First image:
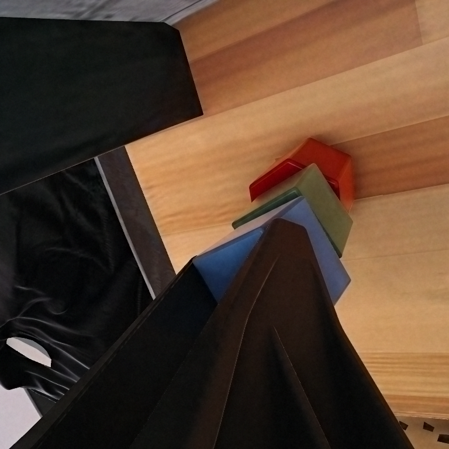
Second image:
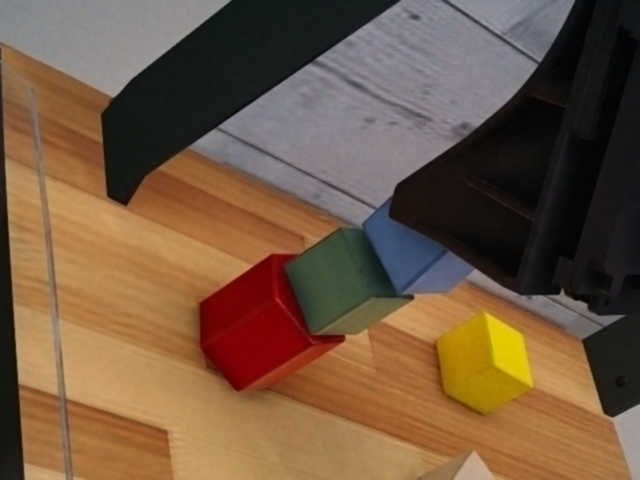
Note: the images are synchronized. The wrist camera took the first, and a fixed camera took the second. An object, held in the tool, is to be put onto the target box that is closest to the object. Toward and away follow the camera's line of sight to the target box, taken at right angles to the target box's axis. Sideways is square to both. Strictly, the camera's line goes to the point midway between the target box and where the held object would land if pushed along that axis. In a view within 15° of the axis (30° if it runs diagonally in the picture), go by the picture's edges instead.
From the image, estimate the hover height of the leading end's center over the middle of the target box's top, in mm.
7 mm

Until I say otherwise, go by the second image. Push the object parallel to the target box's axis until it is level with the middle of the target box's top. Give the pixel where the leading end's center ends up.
(388, 269)

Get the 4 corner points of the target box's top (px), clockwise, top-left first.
(340, 224), (387, 229), (417, 299), (371, 297)

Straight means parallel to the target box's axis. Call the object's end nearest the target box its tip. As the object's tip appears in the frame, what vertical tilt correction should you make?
Tip tilted up

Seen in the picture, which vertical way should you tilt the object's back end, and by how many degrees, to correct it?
Down, 8.3°

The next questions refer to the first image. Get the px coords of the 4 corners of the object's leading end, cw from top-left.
(237, 226), (304, 193), (353, 280), (281, 302)

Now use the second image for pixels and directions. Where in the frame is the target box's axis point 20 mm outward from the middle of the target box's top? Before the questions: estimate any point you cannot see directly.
(421, 235)

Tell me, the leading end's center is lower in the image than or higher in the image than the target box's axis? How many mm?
Lower, 4 mm

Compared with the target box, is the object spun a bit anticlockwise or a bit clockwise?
clockwise

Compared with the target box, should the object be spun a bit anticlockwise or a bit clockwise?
anticlockwise

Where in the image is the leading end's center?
(404, 259)

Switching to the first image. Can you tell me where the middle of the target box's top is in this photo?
(283, 240)

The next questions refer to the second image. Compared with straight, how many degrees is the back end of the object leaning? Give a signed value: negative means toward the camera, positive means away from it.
-4.4°

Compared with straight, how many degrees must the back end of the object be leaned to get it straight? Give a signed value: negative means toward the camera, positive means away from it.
+4.4°

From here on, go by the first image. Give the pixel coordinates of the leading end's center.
(292, 252)

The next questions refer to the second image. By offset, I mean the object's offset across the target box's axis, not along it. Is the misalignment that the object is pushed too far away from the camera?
Yes

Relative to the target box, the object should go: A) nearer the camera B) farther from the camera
A

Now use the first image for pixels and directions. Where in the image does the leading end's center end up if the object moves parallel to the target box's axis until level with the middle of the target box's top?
(297, 242)

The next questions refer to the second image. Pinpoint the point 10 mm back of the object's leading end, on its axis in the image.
(422, 243)

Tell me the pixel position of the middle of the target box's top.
(379, 262)

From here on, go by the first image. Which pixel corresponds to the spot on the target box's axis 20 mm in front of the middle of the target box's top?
(265, 269)
